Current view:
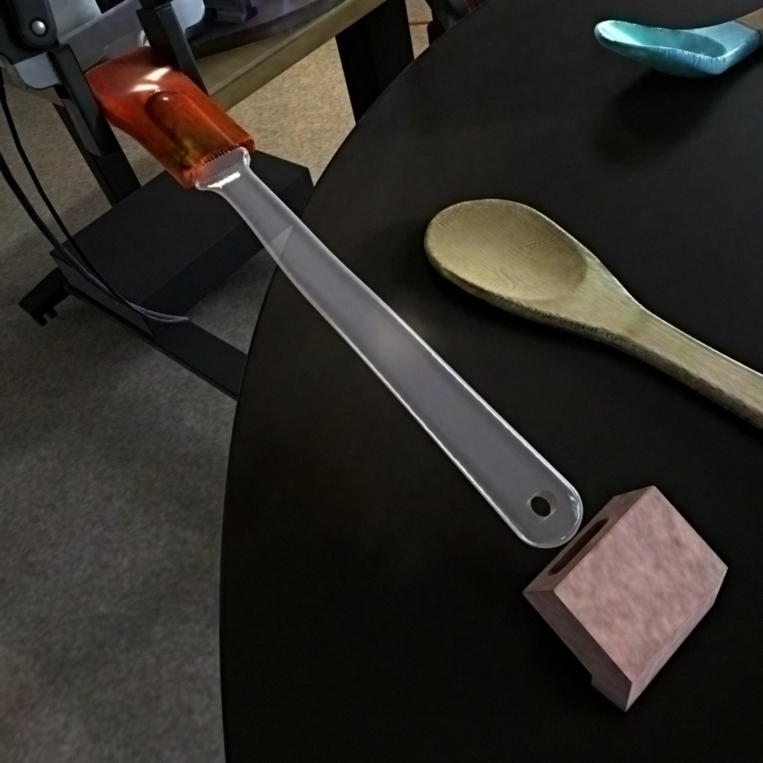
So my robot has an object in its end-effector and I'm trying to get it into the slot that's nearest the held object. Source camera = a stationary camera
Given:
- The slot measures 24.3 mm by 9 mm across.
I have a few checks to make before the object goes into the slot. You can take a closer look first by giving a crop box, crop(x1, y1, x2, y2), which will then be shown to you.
crop(420, 350, 700, 630)
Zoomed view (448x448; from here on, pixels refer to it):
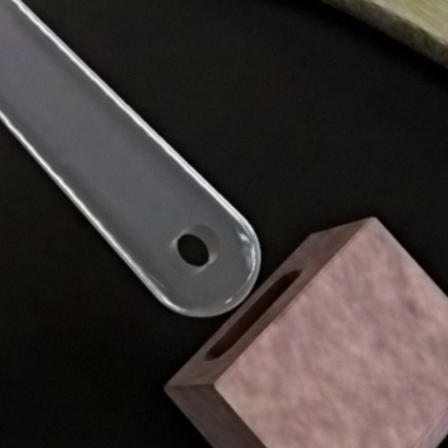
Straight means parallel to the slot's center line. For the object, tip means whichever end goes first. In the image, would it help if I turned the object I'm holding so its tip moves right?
No
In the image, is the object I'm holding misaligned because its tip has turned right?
Yes
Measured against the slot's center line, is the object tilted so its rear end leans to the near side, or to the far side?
Far side
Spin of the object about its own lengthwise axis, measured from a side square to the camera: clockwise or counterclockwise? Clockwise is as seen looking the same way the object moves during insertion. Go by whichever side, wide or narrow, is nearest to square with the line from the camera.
Counterclockwise
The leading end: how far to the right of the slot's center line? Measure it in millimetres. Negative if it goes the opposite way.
0
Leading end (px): x=242, y=300
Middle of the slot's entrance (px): x=252, y=314
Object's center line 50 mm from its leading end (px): x=47, y=100
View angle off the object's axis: 87°
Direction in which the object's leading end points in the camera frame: [0.66, 0.70, -0.28]
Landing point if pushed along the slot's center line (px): x=253, y=313
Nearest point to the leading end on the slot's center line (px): x=241, y=301
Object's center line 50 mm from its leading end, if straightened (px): x=55, y=87
